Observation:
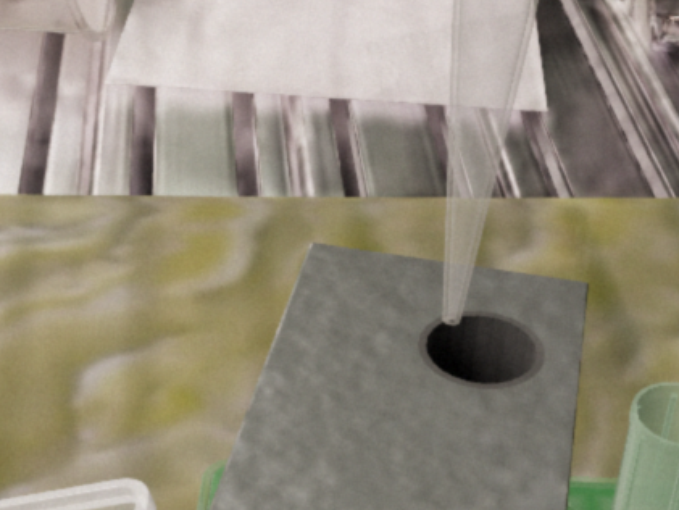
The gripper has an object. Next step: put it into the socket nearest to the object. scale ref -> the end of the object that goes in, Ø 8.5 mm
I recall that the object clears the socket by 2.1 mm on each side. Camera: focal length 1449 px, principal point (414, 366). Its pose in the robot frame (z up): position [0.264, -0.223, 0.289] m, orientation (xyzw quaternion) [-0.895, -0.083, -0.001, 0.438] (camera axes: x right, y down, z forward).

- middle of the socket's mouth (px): (481, 348)
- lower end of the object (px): (451, 320)
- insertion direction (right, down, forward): [-0.07, 0.78, 0.62]
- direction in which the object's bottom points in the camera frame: [-0.11, 0.85, 0.52]
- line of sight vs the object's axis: 60.4°
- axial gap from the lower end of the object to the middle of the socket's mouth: 2 mm
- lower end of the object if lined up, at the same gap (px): (483, 332)
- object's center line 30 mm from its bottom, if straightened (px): (477, 82)

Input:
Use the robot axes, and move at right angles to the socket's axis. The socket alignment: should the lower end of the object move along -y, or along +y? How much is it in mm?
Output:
-y, 1 mm

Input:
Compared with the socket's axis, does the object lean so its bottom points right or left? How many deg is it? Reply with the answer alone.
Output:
left, 1.2°

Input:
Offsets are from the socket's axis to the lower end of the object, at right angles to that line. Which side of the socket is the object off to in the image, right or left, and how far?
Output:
Left, 4 mm

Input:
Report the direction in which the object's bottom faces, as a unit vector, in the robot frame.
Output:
[-0.02, -0.11, -0.99]

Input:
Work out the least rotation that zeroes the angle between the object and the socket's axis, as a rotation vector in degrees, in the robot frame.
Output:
[7, -1, 0]

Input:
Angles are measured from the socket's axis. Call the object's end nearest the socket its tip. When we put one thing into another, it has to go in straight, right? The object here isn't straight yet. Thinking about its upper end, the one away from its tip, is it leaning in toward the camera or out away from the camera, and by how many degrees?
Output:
Out away from the camera, 6.5 degrees.

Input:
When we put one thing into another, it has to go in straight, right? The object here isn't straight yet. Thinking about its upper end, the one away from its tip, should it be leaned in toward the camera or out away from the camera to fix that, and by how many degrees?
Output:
In toward the camera, 6.5 degrees.

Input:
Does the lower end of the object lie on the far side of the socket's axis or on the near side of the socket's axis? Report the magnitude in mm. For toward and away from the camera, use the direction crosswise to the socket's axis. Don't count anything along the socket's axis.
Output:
far side, 1 mm
